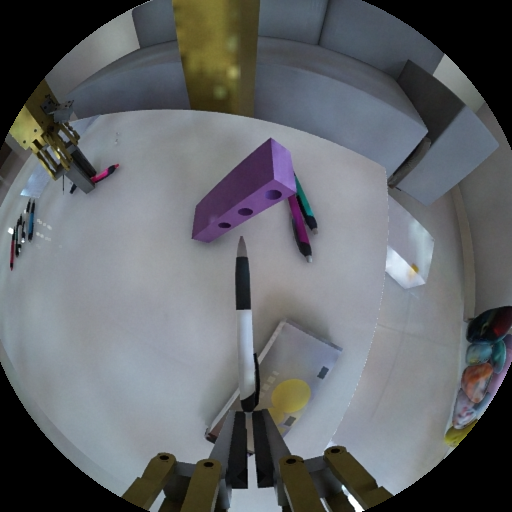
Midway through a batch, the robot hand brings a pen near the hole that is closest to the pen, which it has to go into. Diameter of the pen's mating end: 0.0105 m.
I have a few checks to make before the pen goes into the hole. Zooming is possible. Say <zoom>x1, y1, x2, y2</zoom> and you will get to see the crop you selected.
<zoom>200, 180, 300, 280</zoom>
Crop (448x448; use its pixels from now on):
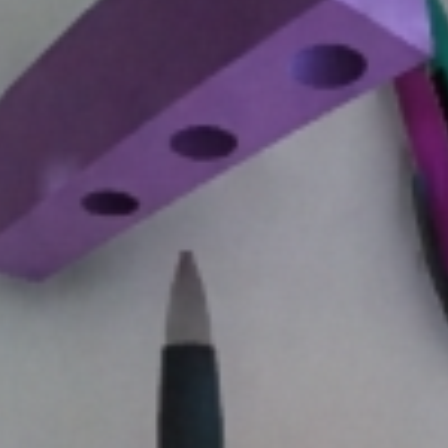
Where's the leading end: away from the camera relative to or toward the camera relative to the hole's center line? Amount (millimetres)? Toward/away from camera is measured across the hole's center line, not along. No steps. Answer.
5.0 mm away
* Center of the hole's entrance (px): (203, 143)
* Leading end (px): (186, 252)
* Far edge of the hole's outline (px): (202, 160)
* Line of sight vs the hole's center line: 60°
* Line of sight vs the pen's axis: 67°
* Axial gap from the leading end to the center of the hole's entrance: 18.6 mm
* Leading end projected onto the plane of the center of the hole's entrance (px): (188, 157)
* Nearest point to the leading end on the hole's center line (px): (201, 240)
